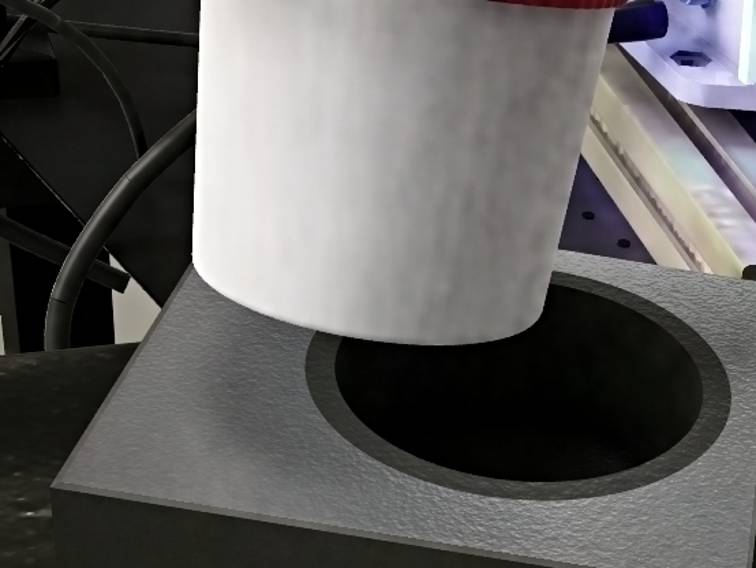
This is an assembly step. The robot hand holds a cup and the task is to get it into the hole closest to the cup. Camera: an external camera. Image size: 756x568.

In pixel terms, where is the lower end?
[370, 285]
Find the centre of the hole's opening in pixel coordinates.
[521, 372]
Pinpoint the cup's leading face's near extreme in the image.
[363, 342]
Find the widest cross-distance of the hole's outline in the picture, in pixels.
369 px
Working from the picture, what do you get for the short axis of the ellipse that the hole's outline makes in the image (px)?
200 px
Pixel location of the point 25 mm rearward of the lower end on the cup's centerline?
[387, 161]
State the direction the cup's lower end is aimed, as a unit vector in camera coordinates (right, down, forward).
[-0.20, 0.90, 0.39]
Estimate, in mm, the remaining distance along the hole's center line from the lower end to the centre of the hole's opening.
11 mm
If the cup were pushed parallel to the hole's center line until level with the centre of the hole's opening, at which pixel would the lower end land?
[368, 334]
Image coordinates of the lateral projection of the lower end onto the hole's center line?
[525, 324]
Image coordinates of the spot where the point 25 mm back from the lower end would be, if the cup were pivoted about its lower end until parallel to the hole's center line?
[373, 170]
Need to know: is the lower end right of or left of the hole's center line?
left
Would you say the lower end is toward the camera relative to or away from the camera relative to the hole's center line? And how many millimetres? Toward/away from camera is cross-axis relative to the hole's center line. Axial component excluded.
away, 10 mm
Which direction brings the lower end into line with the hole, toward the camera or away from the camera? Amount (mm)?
toward, 10 mm
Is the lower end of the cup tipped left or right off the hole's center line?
left
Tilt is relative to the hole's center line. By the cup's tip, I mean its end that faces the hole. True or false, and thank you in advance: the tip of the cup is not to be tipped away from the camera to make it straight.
False
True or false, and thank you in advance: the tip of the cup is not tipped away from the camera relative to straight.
True
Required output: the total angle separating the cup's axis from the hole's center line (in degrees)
14°
